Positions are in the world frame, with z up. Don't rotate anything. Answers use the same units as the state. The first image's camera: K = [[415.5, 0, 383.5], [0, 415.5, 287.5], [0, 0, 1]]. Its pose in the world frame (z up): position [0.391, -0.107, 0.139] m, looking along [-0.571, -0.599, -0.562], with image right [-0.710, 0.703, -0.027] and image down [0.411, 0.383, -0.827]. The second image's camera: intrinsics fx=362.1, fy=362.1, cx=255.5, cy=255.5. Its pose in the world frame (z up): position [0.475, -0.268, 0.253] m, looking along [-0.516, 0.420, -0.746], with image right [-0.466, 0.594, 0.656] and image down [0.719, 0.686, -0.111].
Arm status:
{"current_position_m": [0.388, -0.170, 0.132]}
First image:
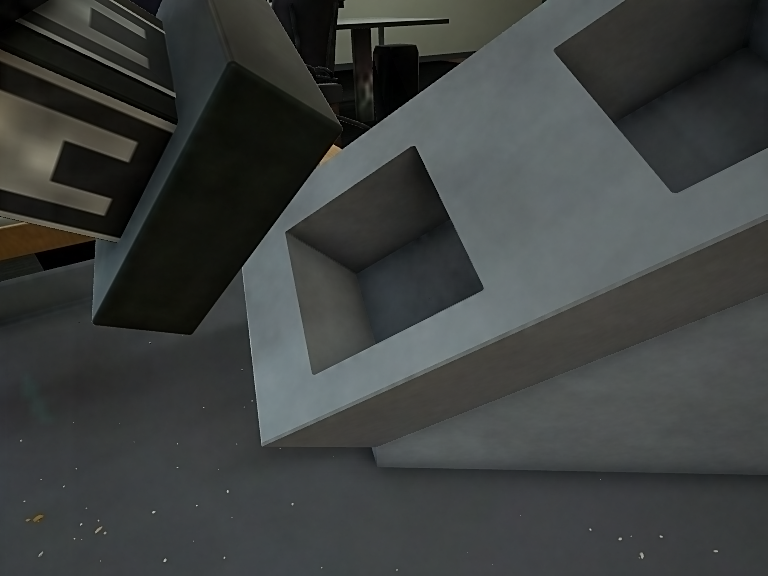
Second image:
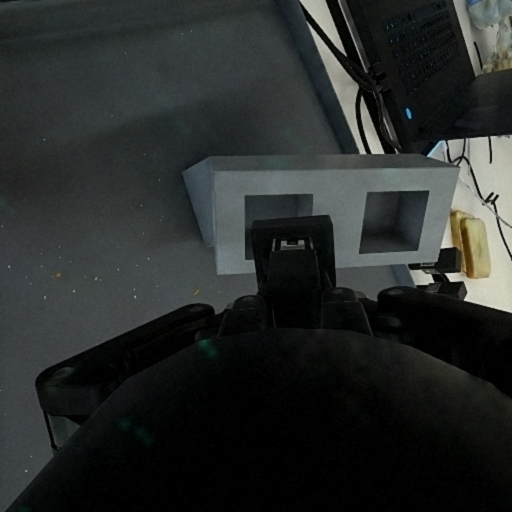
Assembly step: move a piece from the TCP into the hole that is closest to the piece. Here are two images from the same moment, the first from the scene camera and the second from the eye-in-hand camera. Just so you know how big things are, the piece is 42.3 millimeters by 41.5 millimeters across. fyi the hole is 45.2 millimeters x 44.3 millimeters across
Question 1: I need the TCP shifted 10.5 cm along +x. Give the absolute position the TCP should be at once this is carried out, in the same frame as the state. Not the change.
[0.493, -0.170, 0.132]
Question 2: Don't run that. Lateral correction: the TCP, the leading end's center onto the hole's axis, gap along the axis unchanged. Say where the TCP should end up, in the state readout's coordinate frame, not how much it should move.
[0.388, -0.170, 0.132]
